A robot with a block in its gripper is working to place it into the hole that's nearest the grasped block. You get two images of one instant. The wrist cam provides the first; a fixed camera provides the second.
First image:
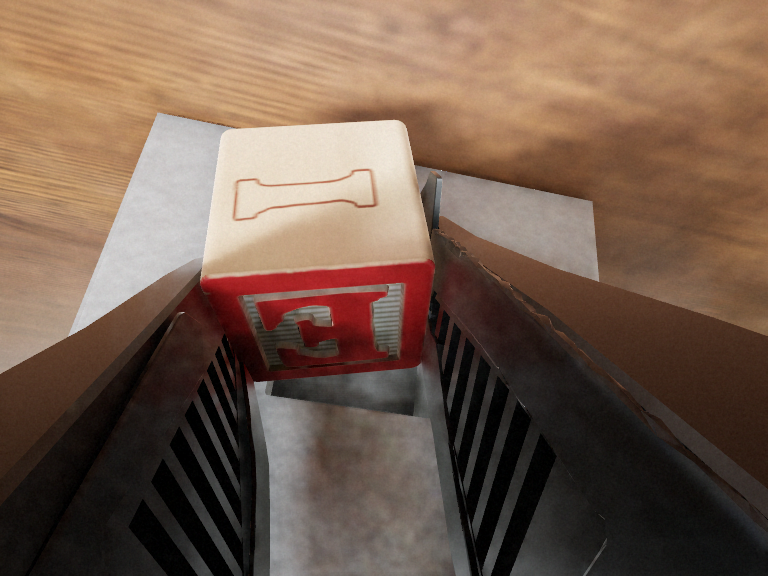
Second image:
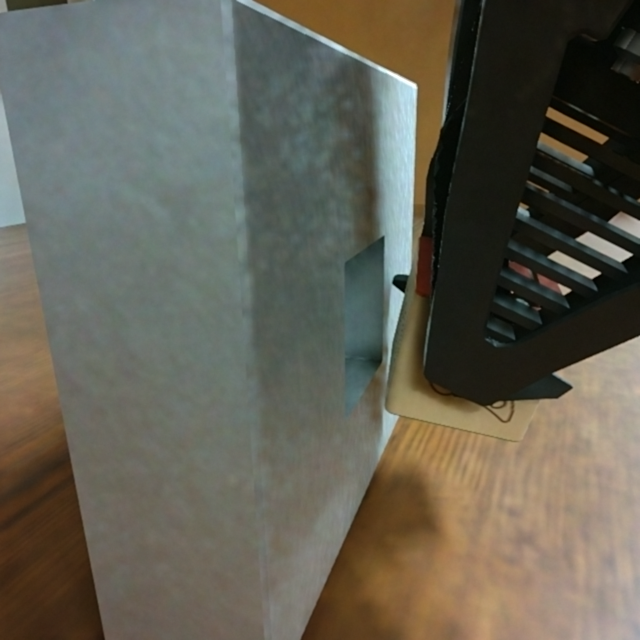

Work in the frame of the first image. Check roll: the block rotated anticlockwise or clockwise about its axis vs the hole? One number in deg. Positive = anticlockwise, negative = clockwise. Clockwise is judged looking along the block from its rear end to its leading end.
+11

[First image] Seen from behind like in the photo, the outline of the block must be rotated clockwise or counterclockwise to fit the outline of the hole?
clockwise

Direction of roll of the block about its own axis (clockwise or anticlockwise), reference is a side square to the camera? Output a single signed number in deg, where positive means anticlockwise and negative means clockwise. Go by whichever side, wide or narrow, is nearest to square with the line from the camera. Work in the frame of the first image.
-4

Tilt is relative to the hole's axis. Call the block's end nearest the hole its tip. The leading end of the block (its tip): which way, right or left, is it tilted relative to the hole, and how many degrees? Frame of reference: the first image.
Right, 12°

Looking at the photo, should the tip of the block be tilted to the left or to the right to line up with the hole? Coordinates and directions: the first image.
To the left.

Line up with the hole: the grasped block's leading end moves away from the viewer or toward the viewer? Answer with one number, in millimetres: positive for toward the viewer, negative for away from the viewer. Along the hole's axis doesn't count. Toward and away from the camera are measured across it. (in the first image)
+0.4

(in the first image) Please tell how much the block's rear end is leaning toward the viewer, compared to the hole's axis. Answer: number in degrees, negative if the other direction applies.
-10
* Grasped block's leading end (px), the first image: (332,304)
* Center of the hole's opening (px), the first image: (360,328)
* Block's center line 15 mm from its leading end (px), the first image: (324,254)
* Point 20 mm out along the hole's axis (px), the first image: (376,288)
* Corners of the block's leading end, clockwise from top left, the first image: (256,251), (400,240), (420,368), (248,384)
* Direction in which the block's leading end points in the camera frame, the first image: [-0.01, 0.59, 0.81]
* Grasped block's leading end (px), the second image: (401,319)
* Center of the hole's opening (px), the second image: (366,320)
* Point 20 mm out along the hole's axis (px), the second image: (462,329)
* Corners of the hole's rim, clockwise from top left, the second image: (344,262), (384,234), (382,361), (345,421)
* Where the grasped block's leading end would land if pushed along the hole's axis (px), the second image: (374,317)
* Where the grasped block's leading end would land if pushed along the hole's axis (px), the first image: (329,316)

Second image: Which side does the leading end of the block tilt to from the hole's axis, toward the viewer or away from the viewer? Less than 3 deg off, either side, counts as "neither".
Toward
